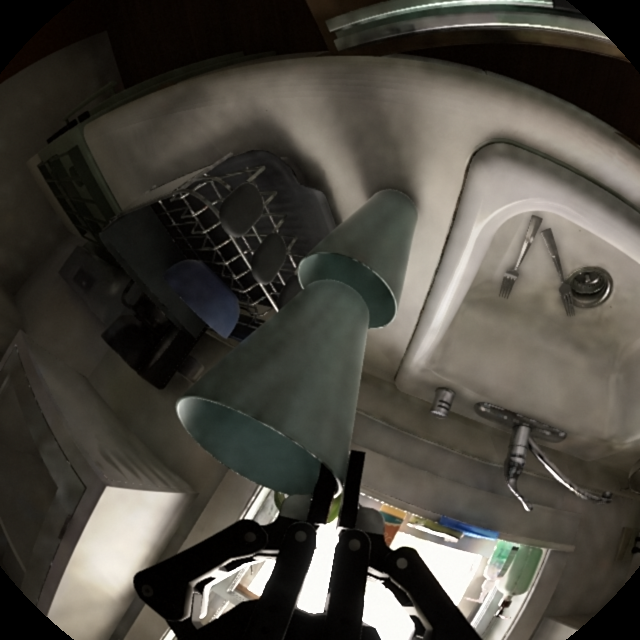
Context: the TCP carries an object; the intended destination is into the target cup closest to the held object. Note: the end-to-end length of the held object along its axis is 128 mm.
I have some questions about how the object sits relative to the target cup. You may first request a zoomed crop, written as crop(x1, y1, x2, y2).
crop(200, 170, 500, 470)
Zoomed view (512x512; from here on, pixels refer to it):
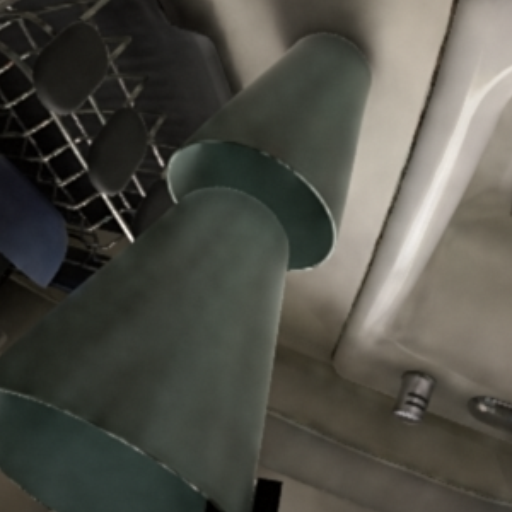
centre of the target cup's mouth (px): (247, 212)
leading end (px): (227, 240)
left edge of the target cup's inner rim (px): (170, 166)
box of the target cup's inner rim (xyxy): [169, 141, 332, 269]
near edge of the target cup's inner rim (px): (278, 160)
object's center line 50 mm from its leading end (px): (187, 312)
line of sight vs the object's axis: 38°
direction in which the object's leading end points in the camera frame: [0.34, -0.56, 0.75]
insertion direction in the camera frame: [0.47, -0.76, 0.46]
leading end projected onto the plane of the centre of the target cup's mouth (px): (245, 210)
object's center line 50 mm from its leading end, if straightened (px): (172, 332)
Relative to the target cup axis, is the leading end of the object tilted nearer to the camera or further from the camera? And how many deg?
further, 22°
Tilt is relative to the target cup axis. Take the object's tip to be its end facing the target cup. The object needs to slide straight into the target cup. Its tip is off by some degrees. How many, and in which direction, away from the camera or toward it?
22 degrees, away from the camera.
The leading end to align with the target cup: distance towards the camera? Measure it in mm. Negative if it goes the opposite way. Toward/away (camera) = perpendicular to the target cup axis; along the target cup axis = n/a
-0.5
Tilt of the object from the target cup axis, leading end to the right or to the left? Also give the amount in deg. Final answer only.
left, 1°
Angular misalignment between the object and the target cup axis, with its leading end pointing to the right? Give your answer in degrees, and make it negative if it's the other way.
-1
